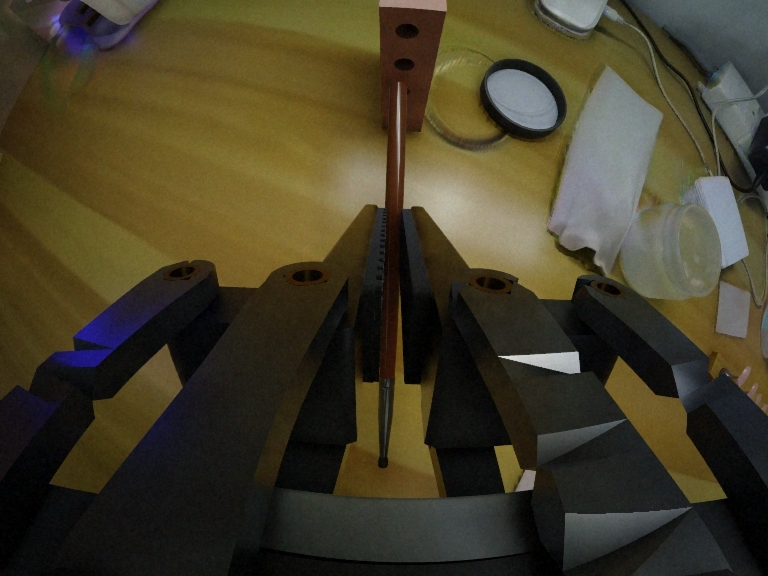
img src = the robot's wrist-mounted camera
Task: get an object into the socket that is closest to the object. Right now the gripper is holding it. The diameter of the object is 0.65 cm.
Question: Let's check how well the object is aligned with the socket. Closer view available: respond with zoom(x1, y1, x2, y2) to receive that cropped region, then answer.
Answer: zoom(340, 0, 470, 130)
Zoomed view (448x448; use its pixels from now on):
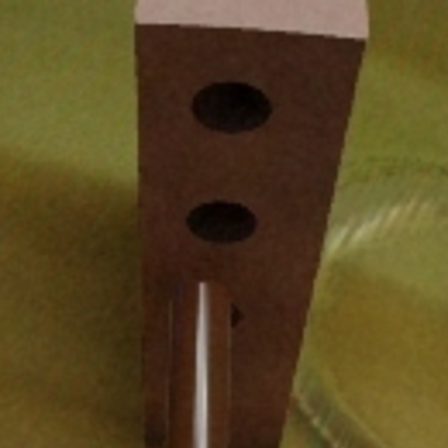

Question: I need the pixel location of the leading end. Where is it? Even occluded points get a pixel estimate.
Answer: (201, 290)

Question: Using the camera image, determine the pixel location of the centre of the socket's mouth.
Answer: (221, 222)

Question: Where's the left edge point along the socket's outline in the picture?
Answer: (186, 221)

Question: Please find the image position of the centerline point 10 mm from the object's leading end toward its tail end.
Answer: (198, 369)

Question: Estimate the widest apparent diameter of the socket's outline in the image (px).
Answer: 71

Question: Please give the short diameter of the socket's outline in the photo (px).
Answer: 42

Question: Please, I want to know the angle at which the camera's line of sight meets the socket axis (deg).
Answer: 50.3

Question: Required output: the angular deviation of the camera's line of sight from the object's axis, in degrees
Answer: 61.4

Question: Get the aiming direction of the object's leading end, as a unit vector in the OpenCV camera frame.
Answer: [0.04, -0.99, -0.11]

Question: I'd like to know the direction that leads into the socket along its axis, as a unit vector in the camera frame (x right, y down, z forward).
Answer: [0.06, -1.00, 0.02]

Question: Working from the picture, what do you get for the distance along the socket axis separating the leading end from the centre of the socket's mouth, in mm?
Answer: 8.0

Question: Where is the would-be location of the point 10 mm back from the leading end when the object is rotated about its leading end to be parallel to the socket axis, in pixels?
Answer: (197, 363)

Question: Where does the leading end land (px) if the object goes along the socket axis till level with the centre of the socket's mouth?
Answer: (204, 236)

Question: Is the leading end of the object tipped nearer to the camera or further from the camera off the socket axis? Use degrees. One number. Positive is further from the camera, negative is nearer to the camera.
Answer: -7.7

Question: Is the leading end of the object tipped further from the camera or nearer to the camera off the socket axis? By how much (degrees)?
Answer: 7.7° nearer

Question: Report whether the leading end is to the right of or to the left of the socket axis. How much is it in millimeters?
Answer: 1.9 mm left

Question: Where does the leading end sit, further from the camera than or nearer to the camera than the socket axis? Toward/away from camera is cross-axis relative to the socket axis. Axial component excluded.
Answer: further

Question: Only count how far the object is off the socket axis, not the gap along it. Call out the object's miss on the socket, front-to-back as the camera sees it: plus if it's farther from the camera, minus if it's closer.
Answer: +2.6 mm
